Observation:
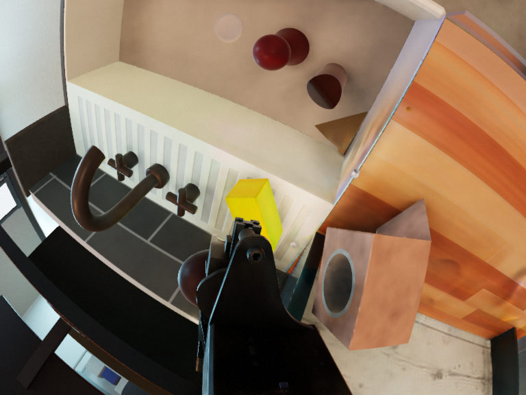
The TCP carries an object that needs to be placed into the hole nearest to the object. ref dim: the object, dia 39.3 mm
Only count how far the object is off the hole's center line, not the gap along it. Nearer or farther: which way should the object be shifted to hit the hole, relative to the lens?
Nearer

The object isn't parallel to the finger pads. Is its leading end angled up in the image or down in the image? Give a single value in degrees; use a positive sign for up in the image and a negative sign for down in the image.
5.4

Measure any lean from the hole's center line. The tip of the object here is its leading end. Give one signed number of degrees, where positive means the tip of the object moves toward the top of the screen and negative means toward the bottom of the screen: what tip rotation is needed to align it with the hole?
-4.3

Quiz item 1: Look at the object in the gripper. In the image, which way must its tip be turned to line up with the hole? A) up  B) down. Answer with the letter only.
B

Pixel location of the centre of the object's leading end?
(278, 282)

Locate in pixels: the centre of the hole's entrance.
(336, 283)

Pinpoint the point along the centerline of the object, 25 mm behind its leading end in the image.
(238, 281)

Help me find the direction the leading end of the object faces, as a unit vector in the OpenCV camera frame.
[0.98, 0.09, 0.18]

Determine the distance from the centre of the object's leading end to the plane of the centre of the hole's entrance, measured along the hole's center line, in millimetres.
39.4

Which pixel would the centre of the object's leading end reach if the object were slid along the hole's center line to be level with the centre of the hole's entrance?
(334, 286)

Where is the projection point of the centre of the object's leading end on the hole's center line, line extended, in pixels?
(279, 279)
